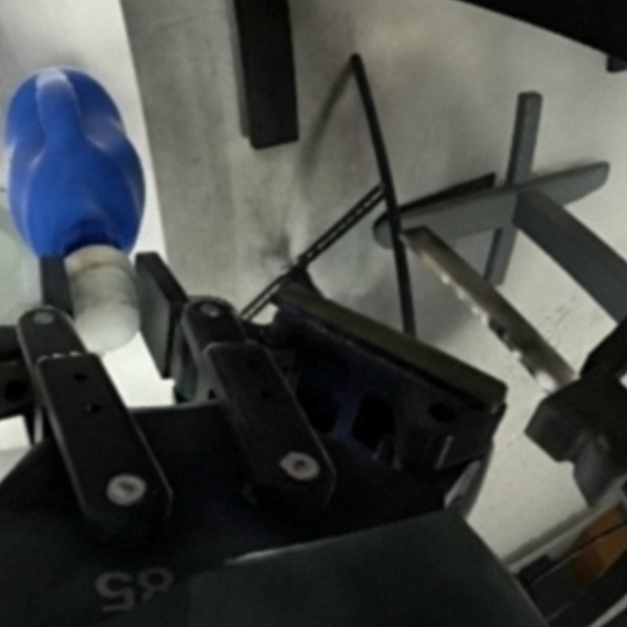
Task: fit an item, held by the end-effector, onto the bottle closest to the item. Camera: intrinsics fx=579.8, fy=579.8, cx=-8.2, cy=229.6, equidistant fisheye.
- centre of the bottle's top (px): [91, 257]
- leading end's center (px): [95, 278]
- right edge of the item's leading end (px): [134, 269]
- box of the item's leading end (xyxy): [55, 244, 135, 310]
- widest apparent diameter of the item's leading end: 80 px
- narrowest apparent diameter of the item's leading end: 65 px
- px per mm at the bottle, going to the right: 3.1
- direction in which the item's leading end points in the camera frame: [0.01, -0.50, 0.87]
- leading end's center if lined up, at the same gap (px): [94, 272]
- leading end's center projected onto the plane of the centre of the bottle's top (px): [92, 263]
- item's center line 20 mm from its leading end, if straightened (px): [104, 319]
